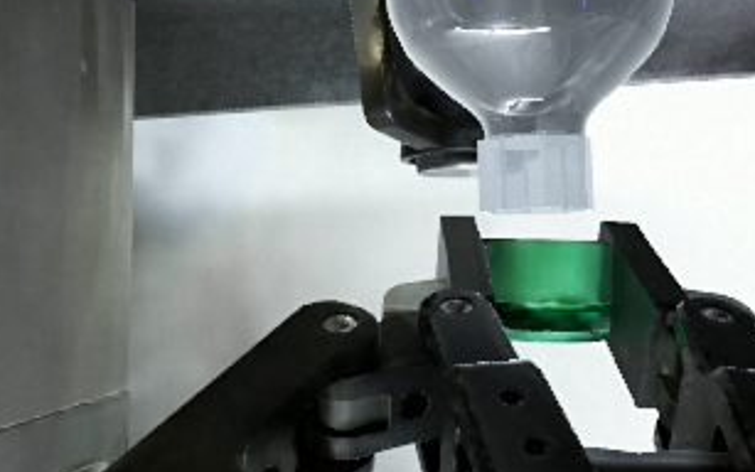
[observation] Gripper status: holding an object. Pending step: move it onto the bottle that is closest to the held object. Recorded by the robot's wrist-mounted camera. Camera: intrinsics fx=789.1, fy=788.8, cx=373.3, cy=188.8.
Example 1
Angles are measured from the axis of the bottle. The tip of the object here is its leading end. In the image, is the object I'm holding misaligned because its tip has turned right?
Yes
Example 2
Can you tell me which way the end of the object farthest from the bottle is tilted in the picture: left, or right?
Left
